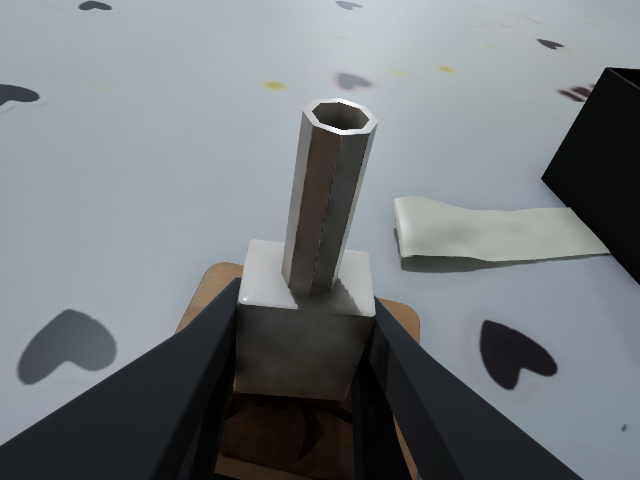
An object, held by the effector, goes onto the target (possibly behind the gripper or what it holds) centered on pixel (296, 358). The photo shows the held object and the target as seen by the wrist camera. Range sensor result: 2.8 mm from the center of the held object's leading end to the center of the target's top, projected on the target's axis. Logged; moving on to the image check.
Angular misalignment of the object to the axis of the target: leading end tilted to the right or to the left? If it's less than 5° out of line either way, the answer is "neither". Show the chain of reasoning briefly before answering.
Leading end at [292, 364]
50 mm back along its center line: [317, 236]
If it were straight, that would be at [317, 237]
The difference has a component of 0.4 px to the left
At about 4.77 px/mm, that's 0.4 / 4.77 = 0.1 mm
Its upper end leans asin(0.1 / 50) = 0° that way
=> neither
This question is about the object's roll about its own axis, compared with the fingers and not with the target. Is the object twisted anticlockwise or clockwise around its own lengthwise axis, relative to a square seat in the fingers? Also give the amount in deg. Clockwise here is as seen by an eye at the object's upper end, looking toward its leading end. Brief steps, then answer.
Across its leading end, its midline runs from [239, 359] to [344, 368]
Square in the fingers, that would run from [239, 358] to [344, 369]
So it's rolled about 1° anticlockwise
=> anticlockwise, 1°
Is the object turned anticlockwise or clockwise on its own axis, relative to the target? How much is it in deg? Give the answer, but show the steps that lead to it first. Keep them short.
Across its leading end, its midline runs from [239, 359] to [344, 368]
Matched to the target, that would run from [241, 351] to [343, 376]
So it's rolled about 10° anticlockwise
=> anticlockwise, 10°
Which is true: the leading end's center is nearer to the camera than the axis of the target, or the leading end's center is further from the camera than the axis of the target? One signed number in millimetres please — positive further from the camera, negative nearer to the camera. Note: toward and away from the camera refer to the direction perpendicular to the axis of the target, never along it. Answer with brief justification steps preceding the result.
Leading end at [292, 364], target at [296, 358]
Gap along the axis ≈ 2.8 mm
Pushed straight on, it lands at [291, 369]
Its miss has a component of 11.8 px nearer to the camera
Scale that way ≈ 3.03 px/mm
Offset = 11.8 / 3.03 = 3.9 mm
=> -3.9
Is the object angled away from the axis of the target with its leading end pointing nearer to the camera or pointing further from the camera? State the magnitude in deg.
0°
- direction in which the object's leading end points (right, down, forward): [-0.15, 0.72, 0.67]
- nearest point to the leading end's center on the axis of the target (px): [297, 353]
